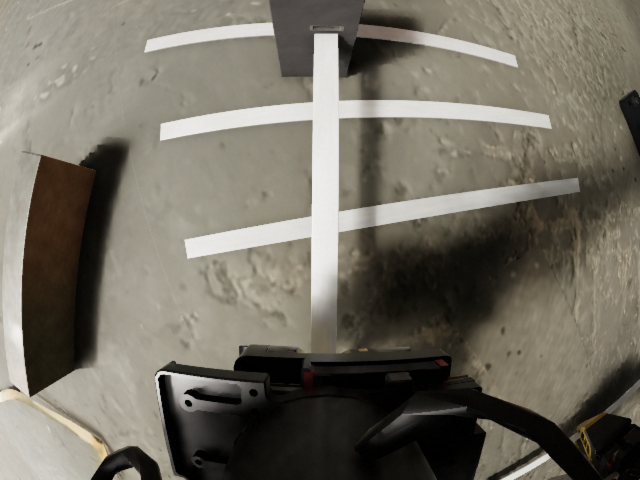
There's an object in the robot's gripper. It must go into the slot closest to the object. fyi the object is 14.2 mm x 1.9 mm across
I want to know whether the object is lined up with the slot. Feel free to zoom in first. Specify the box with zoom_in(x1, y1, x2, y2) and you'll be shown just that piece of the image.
zoom_in(290, 10, 390, 110)
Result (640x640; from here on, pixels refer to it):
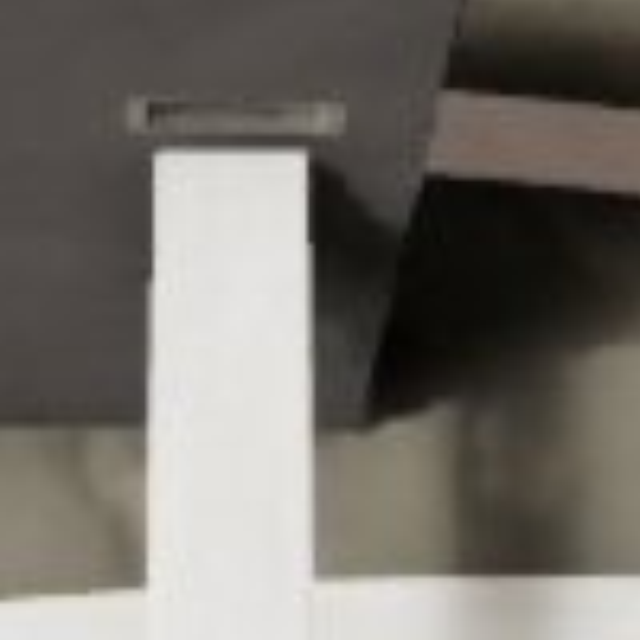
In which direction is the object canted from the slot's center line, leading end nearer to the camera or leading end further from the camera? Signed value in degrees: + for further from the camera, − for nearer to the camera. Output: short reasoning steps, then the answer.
If it were straight, the object would be seen about 52° from end-on
It's seen about 55° from end-on
Its tail end leans 55 - 52 = 3° further from the camera, so its leading end points nearer to the camera
Answer: -3
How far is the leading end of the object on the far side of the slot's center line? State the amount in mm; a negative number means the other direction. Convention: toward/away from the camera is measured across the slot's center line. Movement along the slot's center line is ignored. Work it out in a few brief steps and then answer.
Leading end at x=231, y=157, slot at x=235, y=116
Gap along the axis ≈ 0.6 mm
Pushed straight in, it lands at x=231, y=152
Its miss has a component of 35.4 px further from the camera
Scale that way ≈ 6.25 px/mm
Offset = 35.4 / 6.25 = 5.7 mm
Answer: 5.7
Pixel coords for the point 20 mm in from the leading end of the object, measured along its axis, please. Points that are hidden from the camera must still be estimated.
x=231, y=330
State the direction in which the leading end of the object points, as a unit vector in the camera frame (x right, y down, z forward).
[0.01, -1.00, -0.08]
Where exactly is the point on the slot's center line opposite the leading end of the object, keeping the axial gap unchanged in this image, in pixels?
x=235, y=121
